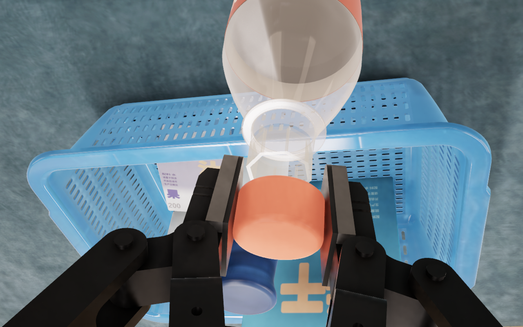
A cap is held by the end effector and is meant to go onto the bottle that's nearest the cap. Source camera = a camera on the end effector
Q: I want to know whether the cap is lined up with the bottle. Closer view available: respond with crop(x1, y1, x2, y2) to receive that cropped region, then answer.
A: crop(190, 140, 350, 300)
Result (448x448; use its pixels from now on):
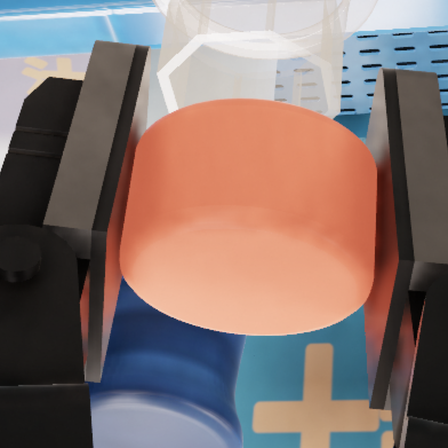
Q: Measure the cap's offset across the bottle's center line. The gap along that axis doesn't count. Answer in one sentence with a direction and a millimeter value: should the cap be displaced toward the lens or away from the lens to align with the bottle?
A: It should be displaced 3 mm away from the lens.
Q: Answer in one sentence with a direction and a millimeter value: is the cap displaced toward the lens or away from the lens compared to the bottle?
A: It is displaced 3 mm toward the lens.
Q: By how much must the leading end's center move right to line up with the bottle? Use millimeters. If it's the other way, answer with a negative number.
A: -2
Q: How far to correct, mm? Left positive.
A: 2 mm
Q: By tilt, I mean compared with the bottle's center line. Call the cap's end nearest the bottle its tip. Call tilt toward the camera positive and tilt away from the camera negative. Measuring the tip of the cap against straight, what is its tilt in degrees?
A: +7°
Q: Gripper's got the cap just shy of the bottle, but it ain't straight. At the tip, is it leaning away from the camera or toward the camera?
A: Toward
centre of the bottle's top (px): [249, 94]
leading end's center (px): [256, 160]
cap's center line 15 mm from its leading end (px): [245, 271]
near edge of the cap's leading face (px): [263, 92]
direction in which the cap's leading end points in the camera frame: [0.10, -0.81, 0.58]
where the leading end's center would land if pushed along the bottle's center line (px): [263, 78]
